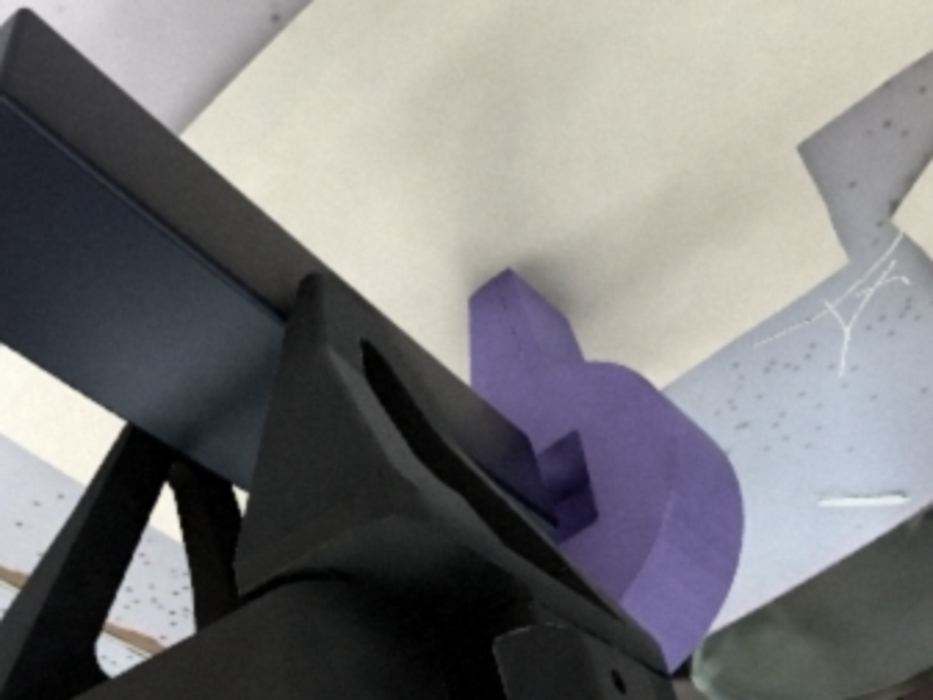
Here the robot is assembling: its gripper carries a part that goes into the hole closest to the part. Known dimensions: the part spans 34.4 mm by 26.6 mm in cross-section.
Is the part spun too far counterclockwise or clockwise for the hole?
Counterclockwise
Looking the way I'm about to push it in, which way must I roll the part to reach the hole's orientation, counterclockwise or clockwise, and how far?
Clockwise, 3°.
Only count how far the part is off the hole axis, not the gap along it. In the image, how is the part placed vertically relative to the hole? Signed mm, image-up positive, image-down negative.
-6.5 mm
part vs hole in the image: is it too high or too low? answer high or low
low
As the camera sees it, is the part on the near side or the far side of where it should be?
the far side
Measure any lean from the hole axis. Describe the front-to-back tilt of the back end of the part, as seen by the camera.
Leaning toward the camera
